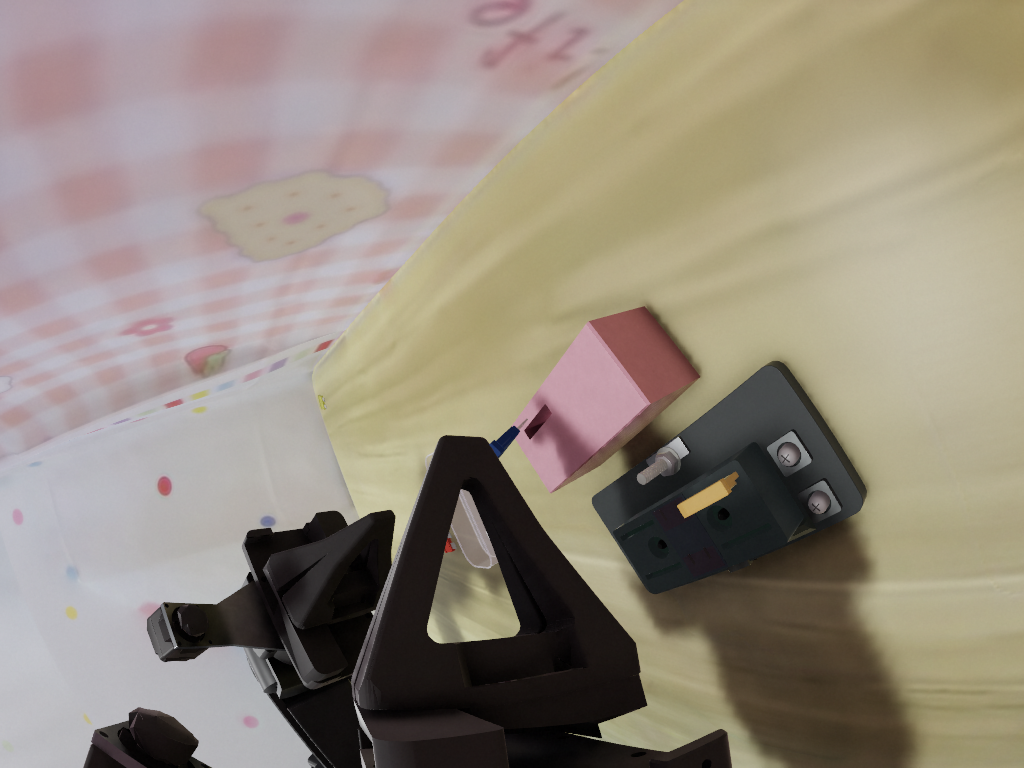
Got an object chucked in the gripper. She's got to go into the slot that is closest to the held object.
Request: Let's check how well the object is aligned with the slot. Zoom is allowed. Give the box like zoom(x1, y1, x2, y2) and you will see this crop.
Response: zoom(460, 370, 590, 500)
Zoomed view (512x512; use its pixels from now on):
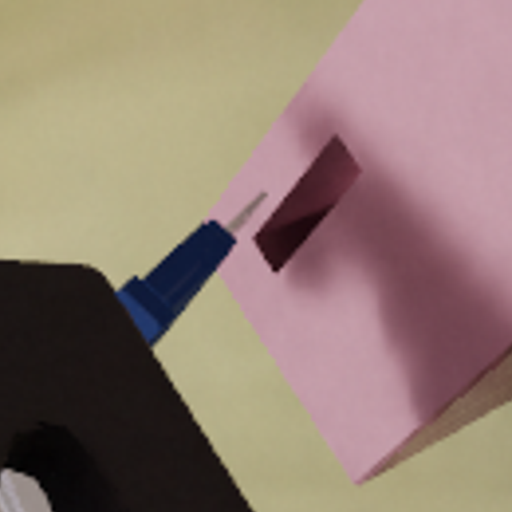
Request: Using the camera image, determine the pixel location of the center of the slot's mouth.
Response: (304, 207)
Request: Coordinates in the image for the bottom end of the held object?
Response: (235, 232)
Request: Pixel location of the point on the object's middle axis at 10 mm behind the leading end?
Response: (163, 300)
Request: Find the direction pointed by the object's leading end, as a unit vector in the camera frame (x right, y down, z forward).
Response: [0.59, -0.50, 0.63]
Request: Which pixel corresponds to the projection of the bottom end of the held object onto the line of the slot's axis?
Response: (234, 237)
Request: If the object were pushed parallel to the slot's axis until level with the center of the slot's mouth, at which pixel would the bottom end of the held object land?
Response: (305, 201)
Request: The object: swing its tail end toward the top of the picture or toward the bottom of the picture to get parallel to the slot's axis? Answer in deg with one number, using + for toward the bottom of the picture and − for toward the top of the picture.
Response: -17
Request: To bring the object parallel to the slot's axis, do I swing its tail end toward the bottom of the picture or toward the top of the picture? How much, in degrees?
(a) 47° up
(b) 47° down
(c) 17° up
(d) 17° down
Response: c
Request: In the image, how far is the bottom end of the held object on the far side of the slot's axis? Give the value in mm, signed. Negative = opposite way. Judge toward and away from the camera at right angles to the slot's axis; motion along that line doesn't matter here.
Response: 0
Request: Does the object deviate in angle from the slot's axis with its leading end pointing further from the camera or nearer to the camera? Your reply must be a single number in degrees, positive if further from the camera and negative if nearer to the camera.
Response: 5
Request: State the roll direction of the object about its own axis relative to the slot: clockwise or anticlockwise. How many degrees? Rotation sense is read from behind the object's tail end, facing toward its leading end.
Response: 0°
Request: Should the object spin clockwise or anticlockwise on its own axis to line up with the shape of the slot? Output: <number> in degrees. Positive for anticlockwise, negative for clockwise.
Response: 0
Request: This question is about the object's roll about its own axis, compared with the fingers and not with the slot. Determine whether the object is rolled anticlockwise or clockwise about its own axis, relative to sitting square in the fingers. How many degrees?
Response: 1° anticlockwise
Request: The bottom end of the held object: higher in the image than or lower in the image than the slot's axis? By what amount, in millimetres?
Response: 0 mm
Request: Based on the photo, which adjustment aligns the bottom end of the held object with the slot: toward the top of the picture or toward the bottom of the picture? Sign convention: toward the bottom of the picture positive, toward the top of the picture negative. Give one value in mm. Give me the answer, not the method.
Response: 0
